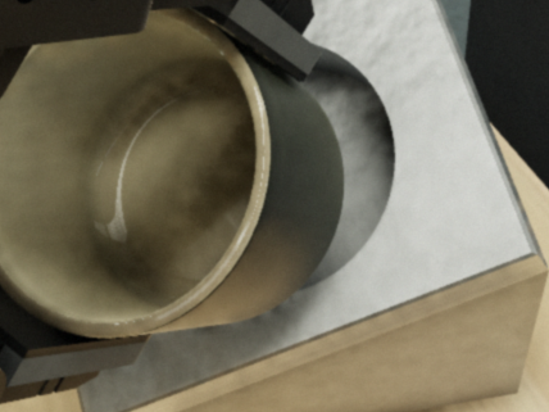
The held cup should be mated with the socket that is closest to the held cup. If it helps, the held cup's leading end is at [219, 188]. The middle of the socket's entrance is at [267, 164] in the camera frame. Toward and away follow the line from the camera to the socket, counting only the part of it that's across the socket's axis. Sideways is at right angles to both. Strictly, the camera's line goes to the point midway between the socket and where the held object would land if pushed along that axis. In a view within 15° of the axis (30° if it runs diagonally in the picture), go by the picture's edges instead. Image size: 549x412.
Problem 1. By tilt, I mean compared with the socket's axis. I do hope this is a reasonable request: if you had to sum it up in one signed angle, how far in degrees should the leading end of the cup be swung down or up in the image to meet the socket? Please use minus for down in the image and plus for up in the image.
-3.9°

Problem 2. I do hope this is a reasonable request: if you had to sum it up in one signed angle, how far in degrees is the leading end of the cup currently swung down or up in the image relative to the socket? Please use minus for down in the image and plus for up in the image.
+3.9°

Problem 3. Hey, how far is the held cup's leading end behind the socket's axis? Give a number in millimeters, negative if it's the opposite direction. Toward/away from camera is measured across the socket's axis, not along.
1

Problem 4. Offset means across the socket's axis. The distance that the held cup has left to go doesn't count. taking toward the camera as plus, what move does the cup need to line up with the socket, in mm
+1 mm
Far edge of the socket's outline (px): [162, 116]
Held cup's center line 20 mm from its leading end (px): [169, 176]
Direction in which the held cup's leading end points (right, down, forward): [0.26, 0.13, 0.96]
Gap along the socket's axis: 13 mm
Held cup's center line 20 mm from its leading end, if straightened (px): [172, 170]
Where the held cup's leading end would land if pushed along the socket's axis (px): [244, 198]
